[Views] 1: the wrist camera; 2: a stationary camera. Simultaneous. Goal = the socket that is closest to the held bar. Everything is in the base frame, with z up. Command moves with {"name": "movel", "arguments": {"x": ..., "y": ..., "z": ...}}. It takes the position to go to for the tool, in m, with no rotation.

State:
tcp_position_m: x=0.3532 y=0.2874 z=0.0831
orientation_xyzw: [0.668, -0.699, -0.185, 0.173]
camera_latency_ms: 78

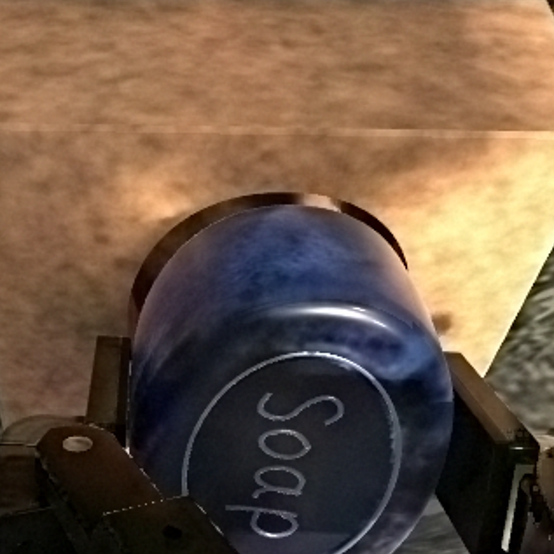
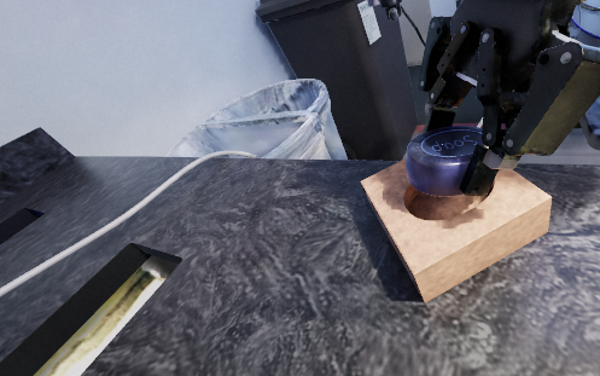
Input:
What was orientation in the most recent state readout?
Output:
[0.668, -0.699, -0.185, 0.173]

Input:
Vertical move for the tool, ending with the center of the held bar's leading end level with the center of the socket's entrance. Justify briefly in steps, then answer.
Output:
Now at x=0.3532 y=0.2874 z=0.0831
Move by x=0.0000 y=0.0000 z=-0.0135
x: 0.3532 + 0.0000 = 0.3532
y: 0.2874 + 0.0000 = 0.2874
z: 0.0831 - 0.0135 = 0.0696
So: {"name": "movel", "arguments": {"x": 0.3532, "y": 0.2874, "z": 0.0696}}
